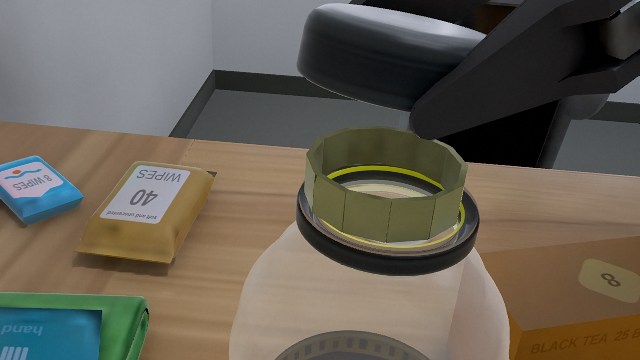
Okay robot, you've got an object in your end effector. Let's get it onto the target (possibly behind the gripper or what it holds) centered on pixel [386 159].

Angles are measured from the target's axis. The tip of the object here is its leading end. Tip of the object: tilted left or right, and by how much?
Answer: Left by 6°
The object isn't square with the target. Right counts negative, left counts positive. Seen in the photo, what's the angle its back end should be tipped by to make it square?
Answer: 6°
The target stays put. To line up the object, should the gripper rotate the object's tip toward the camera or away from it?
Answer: Rotate the tip 9° away from the camera.
